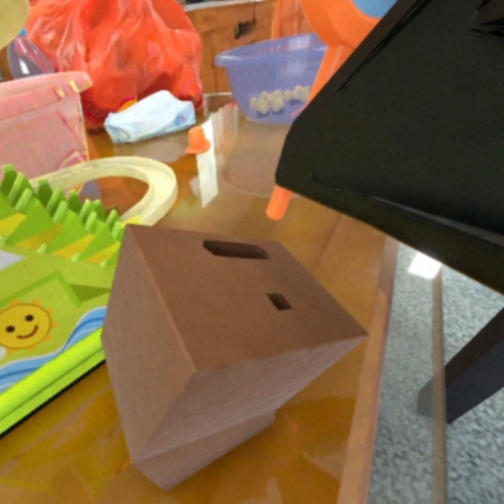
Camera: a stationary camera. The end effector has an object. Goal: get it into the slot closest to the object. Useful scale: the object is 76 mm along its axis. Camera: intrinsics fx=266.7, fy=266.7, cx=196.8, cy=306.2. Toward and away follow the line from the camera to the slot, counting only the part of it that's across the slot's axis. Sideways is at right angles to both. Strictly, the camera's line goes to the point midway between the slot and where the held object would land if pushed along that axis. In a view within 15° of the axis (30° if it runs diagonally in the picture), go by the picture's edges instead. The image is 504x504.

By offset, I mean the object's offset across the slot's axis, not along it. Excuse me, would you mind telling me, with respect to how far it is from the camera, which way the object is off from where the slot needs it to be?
Too far from the camera
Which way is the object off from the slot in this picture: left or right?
right
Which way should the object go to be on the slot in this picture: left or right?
left
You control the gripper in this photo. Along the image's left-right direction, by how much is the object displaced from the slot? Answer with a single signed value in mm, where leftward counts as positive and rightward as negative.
-3.8 mm
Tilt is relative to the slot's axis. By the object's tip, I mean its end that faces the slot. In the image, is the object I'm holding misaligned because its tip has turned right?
Yes
